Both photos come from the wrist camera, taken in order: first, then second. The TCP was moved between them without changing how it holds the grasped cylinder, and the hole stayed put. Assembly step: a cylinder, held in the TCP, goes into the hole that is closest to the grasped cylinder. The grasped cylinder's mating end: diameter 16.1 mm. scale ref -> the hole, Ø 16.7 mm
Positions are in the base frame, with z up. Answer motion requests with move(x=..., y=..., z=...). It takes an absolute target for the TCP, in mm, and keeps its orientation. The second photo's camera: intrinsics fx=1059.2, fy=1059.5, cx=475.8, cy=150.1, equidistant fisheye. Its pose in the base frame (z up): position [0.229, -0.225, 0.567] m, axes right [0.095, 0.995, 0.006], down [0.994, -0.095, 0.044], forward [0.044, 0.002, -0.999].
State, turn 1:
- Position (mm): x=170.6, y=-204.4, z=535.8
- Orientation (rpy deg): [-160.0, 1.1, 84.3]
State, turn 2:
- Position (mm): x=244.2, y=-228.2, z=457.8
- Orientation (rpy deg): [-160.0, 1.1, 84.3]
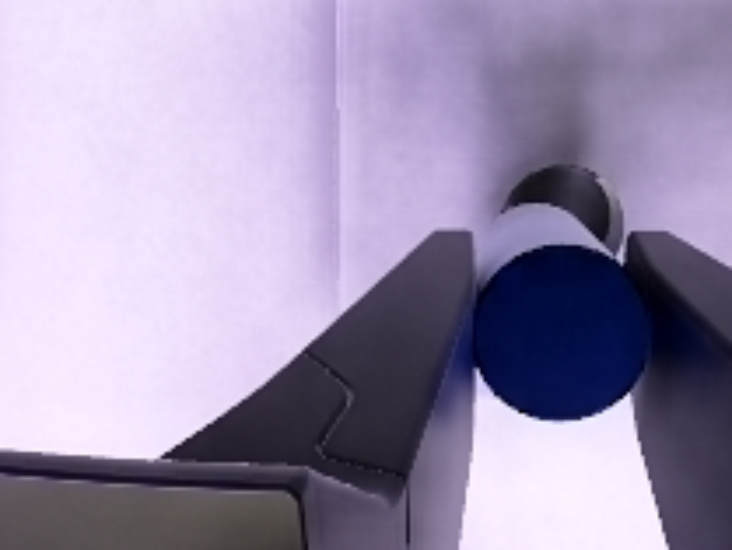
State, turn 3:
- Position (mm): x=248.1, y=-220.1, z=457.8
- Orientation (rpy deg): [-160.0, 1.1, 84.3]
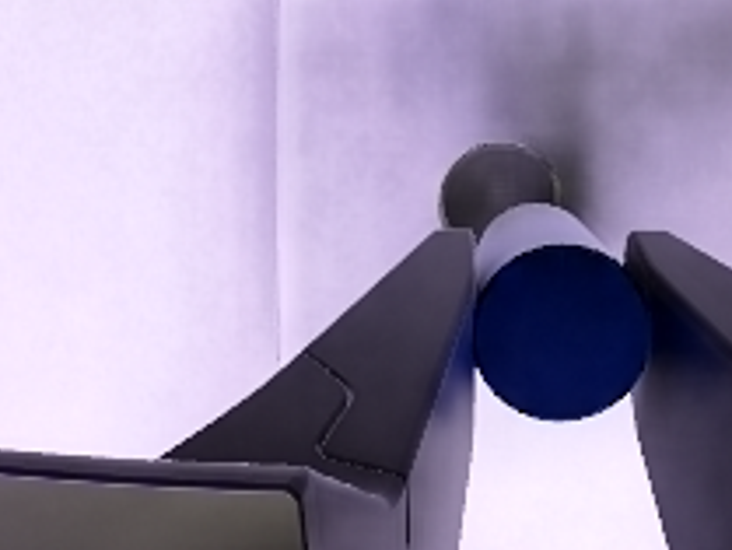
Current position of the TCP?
x=248.1, y=-220.1, z=457.8
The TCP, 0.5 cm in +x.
move(x=253.1, y=-220.1, z=457.8)
